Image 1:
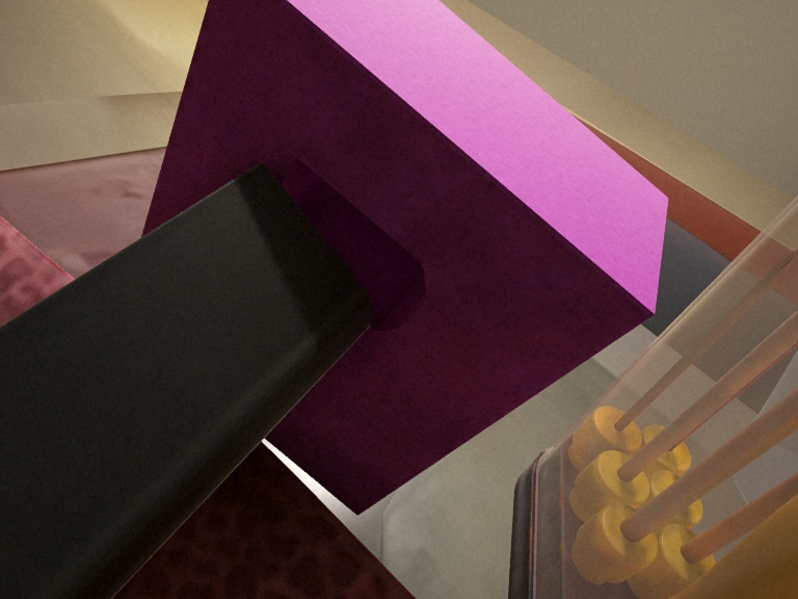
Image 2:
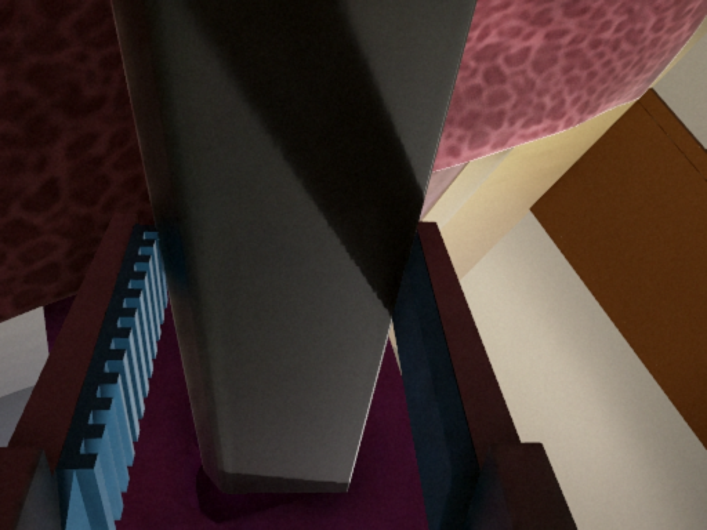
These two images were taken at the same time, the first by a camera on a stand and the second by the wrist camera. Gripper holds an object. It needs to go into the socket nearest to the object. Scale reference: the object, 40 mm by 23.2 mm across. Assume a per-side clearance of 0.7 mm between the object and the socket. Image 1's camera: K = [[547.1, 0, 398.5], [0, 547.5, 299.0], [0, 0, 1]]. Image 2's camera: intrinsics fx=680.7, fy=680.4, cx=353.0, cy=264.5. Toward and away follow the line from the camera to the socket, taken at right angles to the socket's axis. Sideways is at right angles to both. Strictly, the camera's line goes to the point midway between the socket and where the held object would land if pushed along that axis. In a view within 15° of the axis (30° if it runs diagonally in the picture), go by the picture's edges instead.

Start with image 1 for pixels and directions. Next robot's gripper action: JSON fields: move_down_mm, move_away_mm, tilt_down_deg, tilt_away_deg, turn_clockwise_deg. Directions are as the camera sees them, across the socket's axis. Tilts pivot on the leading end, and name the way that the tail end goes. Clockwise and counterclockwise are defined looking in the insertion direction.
{"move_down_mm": 5.5, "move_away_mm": -1.9, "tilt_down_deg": 1, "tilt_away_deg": -13, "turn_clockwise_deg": -15}

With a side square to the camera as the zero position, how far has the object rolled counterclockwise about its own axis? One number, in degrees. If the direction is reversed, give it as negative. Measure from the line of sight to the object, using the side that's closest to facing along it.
-2
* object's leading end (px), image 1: (303, 260)
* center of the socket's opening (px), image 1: (345, 255)
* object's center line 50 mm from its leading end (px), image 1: (100, 429)
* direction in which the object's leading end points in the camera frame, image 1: [0.56, -0.59, 0.58]
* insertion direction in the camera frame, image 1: [0.41, -0.52, 0.75]
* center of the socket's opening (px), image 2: (257, 466)
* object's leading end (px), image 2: (275, 453)
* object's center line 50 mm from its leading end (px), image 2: (277, 366)
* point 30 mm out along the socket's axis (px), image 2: (254, 449)
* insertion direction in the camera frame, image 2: [-0.11, 0.41, 0.90]
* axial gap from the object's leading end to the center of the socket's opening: 8.9 mm
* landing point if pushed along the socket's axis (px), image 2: (275, 458)
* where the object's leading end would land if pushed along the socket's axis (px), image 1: (325, 242)

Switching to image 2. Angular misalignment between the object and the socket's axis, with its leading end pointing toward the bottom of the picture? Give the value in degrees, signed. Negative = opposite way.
13

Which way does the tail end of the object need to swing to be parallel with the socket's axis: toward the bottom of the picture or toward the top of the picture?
down
